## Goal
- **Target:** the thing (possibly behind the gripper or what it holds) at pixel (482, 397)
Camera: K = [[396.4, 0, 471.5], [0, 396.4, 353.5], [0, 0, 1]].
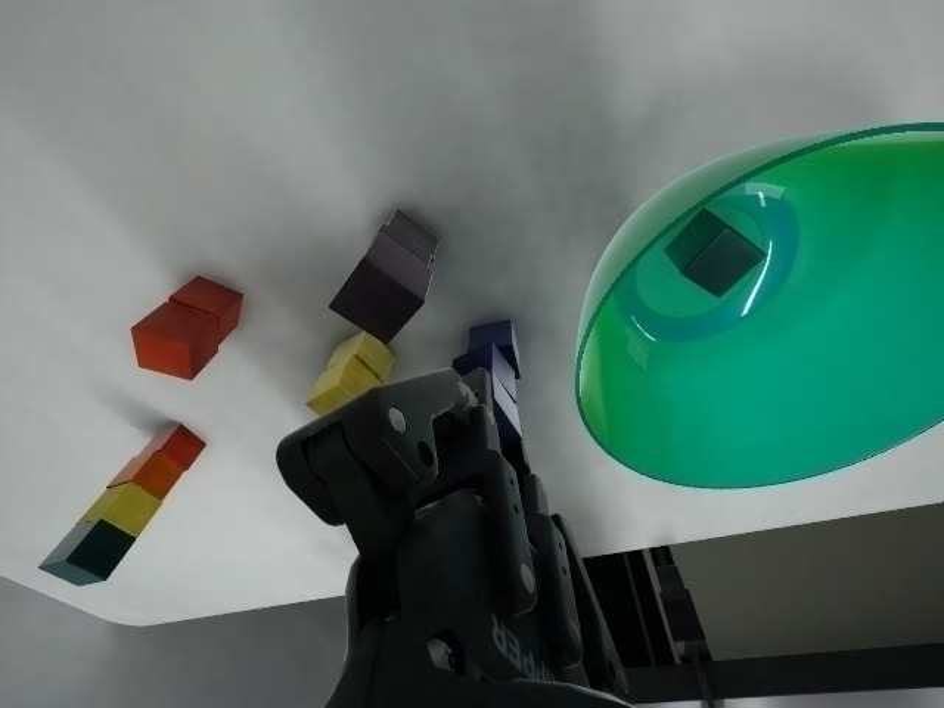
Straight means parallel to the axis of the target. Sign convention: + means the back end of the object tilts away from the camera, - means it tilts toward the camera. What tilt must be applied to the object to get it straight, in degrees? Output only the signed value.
+11
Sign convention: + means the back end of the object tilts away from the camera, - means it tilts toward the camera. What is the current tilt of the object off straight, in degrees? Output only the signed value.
-11
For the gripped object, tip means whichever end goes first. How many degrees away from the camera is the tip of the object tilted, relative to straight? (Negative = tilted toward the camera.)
11°
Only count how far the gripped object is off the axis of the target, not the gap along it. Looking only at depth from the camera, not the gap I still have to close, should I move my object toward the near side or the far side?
Toward the far side.
